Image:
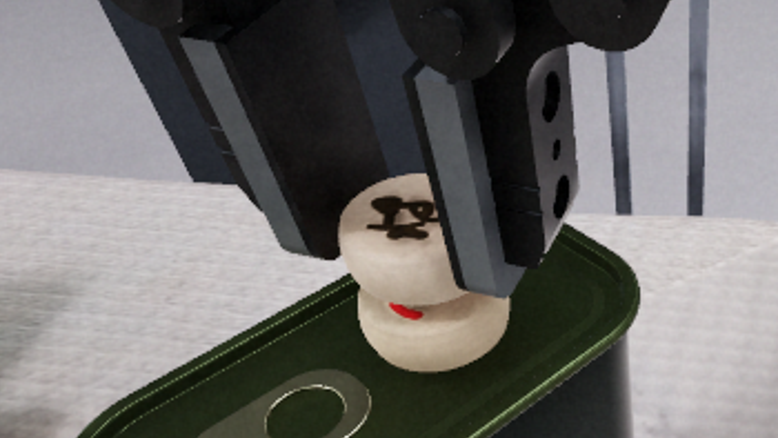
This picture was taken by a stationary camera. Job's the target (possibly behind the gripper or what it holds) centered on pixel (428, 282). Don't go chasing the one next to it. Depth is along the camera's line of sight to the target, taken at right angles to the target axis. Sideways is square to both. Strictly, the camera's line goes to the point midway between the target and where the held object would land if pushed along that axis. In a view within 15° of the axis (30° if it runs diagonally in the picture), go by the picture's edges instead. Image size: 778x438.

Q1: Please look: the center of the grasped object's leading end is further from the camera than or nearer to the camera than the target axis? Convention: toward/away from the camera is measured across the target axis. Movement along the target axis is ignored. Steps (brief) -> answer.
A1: Lower end at (428, 261), target at (428, 282)
Gap along the axis ≈ 2.7 mm
Pushed straight on, it lands at (432, 274)
Its miss has a component of 7.4 px further from the camera
Scale that way ≈ 3.8 px/mm
Offset = 7.4 / 3.8 = 1.9 mm
So: Further
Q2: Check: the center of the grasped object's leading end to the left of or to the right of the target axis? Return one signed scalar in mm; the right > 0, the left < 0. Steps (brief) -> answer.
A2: Lower end at (428, 261), target at (428, 282)
Gap along the axis ≈ 2.7 mm
Pushed straight on, it lands at (432, 274)
Its miss has a component of 5.5 px to the right
Scale that way ≈ 6.18 px/mm
Offset = 5.5 / 6.18 = 0.9 mm
So: 0.9
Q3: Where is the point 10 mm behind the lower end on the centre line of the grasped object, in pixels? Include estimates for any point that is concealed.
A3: (415, 211)
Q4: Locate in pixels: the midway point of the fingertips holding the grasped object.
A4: (413, 205)
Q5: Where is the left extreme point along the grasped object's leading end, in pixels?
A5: (354, 277)
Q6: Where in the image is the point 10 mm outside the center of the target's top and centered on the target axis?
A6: (414, 234)
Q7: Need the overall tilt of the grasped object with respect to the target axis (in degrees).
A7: 2
